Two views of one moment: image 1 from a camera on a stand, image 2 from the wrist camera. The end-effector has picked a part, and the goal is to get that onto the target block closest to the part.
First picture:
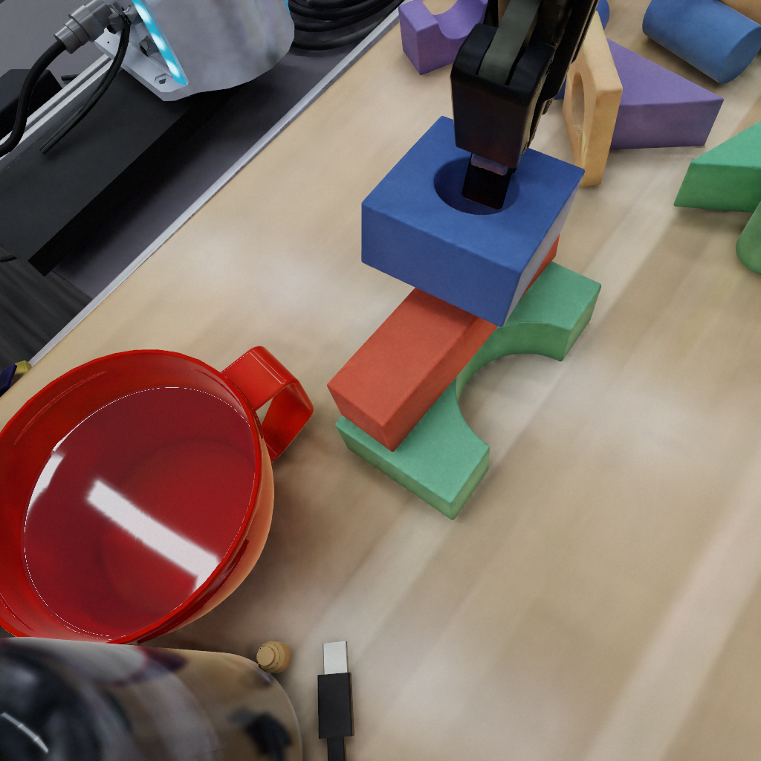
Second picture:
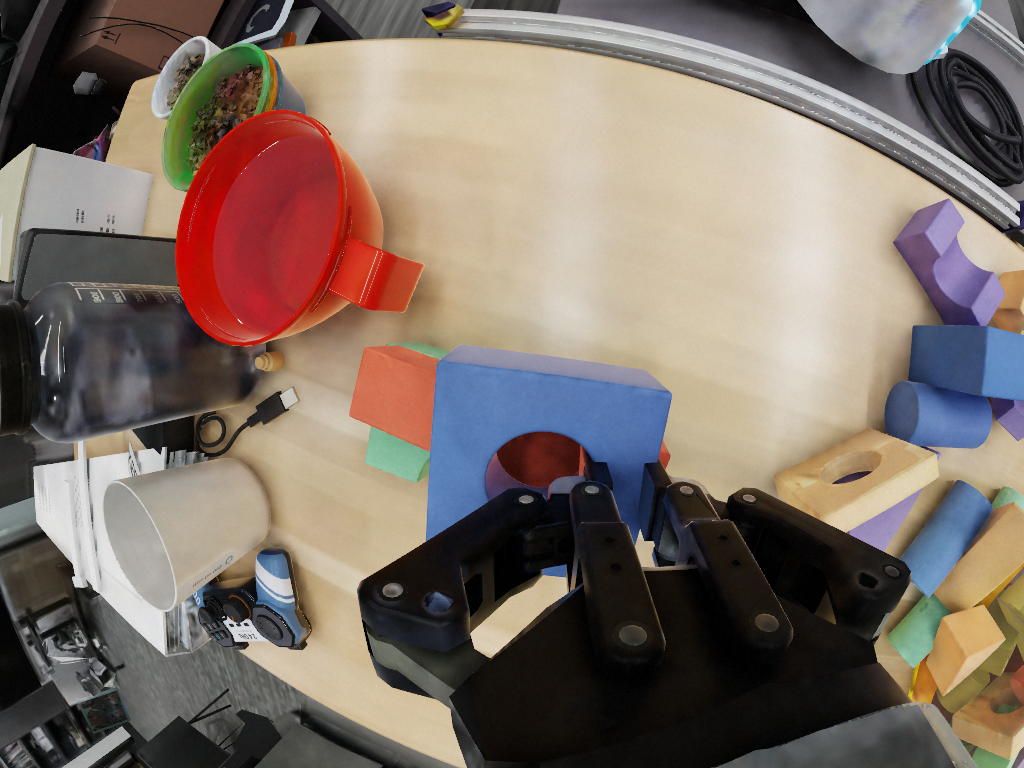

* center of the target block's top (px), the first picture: (451, 293)
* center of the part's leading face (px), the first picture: (464, 245)
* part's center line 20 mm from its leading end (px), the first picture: (471, 214)
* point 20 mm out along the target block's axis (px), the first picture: (449, 269)
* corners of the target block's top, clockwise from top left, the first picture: (506, 182), (566, 211), (385, 427), (325, 383)
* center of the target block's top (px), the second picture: (496, 437)
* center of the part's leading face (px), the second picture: (541, 445)
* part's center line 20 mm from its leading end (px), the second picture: (541, 465)
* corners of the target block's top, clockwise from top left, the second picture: (363, 346), (672, 455), (640, 530), (346, 418)
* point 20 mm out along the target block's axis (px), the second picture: (483, 449)
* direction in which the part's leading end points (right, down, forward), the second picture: [0.06, -0.24, 0.97]
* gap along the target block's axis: 11.4 mm
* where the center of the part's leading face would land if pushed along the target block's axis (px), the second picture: (545, 439)
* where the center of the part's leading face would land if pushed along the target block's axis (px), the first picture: (464, 259)
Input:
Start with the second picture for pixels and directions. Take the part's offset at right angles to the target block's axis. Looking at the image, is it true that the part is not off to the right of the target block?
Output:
No
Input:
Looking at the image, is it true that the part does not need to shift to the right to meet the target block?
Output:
Yes
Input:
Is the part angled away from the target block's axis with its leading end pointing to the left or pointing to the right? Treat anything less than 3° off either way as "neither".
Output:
left
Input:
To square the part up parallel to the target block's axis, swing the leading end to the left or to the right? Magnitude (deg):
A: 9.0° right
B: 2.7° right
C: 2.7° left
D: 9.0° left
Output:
A
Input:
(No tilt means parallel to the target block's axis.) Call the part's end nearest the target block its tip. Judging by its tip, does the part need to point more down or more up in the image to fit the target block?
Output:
down
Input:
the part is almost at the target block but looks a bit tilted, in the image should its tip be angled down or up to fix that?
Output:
its tip should be angled down.
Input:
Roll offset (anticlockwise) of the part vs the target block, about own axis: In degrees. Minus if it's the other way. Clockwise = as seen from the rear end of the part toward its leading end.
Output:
9.3
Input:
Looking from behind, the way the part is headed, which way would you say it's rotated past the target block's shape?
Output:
Counterclockwise.
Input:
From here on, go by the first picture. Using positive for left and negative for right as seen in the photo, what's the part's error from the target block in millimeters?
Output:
-7.3 mm
